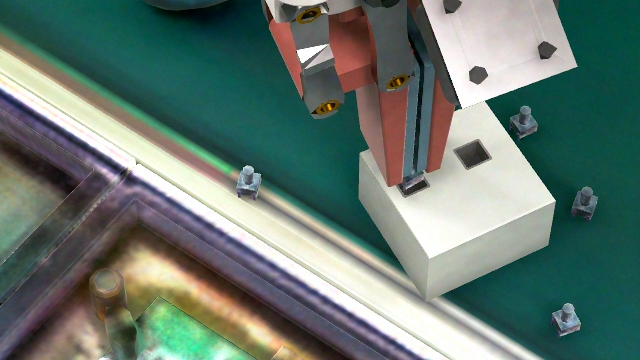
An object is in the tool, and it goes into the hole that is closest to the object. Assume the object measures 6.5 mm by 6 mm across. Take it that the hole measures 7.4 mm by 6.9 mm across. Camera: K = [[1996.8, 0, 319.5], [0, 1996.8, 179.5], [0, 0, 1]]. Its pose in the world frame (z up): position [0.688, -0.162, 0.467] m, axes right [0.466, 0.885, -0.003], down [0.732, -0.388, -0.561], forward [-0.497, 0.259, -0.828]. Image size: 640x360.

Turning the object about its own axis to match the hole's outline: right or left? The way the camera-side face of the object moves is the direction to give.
Left

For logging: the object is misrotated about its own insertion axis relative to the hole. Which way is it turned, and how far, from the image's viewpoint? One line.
counterclockwise 5.4 degrees

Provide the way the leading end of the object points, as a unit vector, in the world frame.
[-0.05, 0.03, -1.00]

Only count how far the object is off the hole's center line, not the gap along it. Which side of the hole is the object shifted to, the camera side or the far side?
The camera side, 1.5 mm.

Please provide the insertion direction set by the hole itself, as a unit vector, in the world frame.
[0.00, 0.00, -1.00]

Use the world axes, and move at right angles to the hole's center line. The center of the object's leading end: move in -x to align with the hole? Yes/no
Yes

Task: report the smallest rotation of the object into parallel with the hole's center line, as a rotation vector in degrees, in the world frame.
[-2, -3, 0]

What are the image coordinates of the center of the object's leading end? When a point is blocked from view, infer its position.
[408, 179]

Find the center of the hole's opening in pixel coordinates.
[410, 181]

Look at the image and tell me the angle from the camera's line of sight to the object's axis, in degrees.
30.7

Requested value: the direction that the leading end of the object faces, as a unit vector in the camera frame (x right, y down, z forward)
[0.00, 0.51, 0.86]

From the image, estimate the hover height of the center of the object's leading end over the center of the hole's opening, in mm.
3.3

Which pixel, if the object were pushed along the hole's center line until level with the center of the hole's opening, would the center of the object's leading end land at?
[408, 186]
